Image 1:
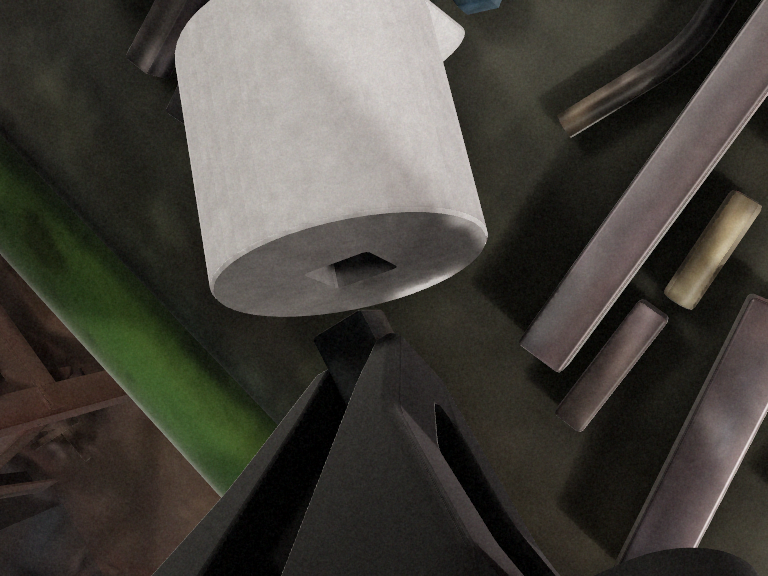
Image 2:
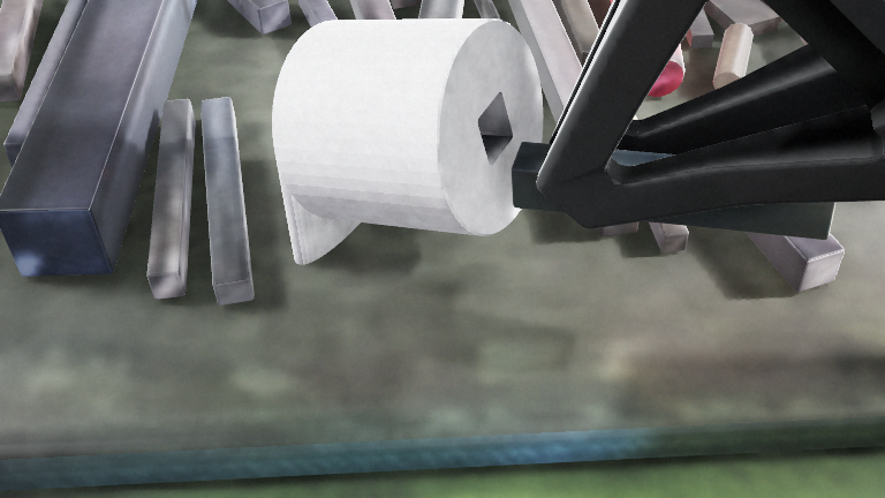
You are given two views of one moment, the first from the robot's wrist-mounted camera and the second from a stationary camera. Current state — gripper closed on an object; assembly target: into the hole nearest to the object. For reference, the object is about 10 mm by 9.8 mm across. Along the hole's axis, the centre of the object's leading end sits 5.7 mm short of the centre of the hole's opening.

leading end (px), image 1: (347, 322)
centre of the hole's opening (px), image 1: (351, 270)
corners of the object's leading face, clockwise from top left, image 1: (310, 338), (360, 307), (382, 307), (335, 336)
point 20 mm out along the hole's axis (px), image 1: (377, 396)
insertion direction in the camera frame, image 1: [-0.20, -0.93, 0.30]
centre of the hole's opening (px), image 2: (495, 128)
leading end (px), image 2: (516, 174)
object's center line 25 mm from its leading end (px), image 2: (643, 186)
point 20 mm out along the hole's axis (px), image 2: (587, 133)
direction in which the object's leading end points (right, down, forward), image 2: [-0.96, -0.11, 0.26]
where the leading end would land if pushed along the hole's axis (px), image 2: (491, 172)
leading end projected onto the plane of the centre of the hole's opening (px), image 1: (340, 290)
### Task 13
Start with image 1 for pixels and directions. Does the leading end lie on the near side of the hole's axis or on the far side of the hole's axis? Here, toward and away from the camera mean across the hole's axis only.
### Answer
far side
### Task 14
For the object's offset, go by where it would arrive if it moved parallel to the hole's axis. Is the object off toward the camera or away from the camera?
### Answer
away from the camera
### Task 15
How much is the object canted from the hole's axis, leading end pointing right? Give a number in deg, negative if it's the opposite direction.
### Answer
-16
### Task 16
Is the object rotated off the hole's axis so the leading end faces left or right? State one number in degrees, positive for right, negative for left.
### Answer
-16
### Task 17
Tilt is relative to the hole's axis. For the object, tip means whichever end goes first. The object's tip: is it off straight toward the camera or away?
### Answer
Toward, by 5°.
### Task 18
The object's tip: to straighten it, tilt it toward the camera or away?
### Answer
Away, by 5°.
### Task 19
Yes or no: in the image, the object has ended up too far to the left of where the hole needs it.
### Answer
Yes
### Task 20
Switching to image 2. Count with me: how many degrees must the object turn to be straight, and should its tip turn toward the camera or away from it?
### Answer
16 degrees, away from the camera.
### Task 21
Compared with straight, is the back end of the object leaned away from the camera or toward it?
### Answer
Away from the camera
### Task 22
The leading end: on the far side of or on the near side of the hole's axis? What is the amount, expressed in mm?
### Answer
near side, 0.6 mm
